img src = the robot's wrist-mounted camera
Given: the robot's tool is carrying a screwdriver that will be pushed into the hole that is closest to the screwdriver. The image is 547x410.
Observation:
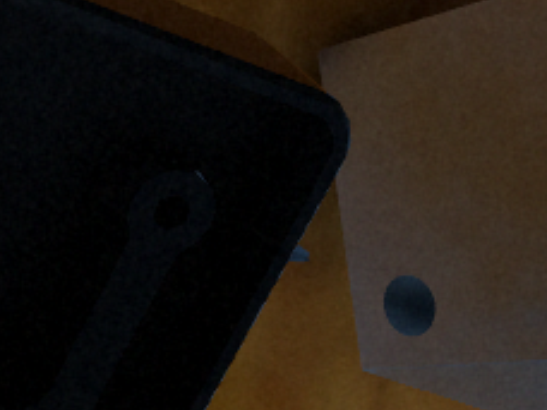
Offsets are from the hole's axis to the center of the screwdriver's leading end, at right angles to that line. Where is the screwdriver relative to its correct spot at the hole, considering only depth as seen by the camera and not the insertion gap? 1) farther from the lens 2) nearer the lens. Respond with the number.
2

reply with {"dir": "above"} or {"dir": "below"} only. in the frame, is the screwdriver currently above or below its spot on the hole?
{"dir": "above"}
